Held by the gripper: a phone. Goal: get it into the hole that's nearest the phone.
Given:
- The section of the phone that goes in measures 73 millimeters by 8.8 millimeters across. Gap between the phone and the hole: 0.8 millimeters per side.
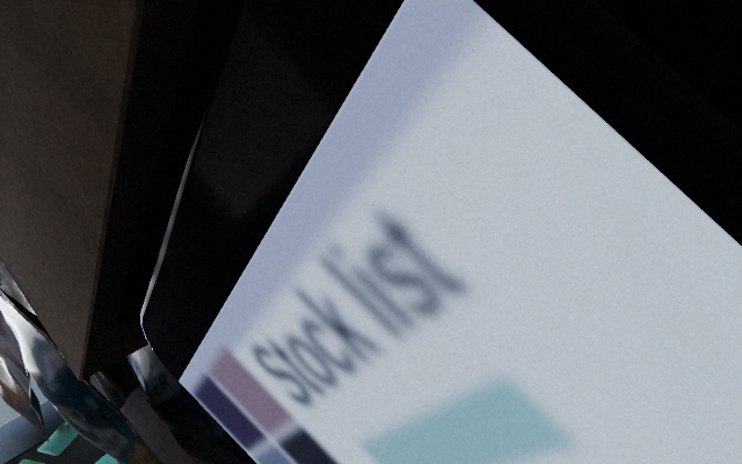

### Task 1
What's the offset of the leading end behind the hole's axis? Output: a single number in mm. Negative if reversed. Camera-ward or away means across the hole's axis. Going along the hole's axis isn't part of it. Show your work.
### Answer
Leading end at [198, 185], hole at [191, 183]
Gap along the axis ≈ 2.2 mm
Pushed straight in, it lands at [187, 171]
Its miss has a component of 11.8 px toward the viewer
Scale that way ≈ 4.36 px/mm
Offset = 11.8 / 4.36 = 2.7 mm
So: -2.7
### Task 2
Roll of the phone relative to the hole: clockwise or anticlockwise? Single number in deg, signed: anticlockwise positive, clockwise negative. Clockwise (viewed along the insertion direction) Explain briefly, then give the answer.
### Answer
Across its leading end, its midline runs from [168, 198] to [224, 173]
Matched to the hole, that would run from [168, 197] to [224, 173]
So it's rolled about 1° anticlockwise
So: 1
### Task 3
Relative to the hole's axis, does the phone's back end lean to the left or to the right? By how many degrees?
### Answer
7° right
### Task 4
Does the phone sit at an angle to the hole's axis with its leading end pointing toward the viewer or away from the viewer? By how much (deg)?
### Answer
4° toward
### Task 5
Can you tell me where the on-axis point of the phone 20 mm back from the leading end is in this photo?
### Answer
[320, 307]
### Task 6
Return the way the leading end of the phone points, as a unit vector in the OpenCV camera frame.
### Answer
[-0.71, -0.70, 0.06]
